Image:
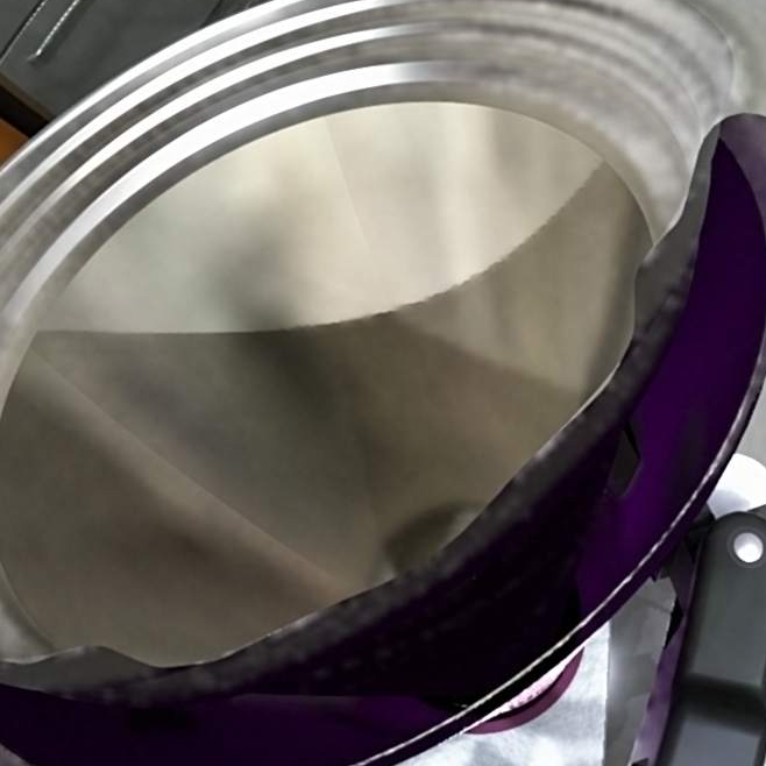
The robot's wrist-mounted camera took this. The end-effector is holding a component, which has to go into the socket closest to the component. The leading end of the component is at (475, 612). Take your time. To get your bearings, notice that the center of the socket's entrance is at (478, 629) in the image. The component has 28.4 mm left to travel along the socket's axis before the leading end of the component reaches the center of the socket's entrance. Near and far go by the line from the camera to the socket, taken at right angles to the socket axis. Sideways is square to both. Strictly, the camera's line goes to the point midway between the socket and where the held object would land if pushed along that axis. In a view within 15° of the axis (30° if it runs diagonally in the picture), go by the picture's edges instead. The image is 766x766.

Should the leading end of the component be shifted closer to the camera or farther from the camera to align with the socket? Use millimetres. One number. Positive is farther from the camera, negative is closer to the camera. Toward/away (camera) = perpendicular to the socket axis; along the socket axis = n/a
2.9
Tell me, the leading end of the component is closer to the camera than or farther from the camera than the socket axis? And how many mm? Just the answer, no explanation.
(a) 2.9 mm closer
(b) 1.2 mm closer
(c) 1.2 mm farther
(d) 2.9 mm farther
a
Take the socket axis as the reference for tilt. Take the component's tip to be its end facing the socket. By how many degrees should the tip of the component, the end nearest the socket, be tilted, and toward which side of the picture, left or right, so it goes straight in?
3° to the left
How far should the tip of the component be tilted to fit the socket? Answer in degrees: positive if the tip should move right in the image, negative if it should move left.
-3°
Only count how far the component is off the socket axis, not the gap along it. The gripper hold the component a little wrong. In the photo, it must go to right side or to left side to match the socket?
Left side
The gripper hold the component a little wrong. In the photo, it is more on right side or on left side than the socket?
Right side
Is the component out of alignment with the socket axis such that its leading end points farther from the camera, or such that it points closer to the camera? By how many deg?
4 degrees farther
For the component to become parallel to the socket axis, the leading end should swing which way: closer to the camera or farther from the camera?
Closer
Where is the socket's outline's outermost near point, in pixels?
(521, 712)
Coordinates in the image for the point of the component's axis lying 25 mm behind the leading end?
(462, 594)
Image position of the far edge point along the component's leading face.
(434, 528)
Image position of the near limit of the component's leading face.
(522, 703)
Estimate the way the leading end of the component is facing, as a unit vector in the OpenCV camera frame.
[0.13, 0.48, 0.87]
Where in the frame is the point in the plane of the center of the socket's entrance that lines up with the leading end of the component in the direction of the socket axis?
(485, 633)
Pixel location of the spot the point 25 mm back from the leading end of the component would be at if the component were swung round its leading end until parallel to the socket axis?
(463, 587)
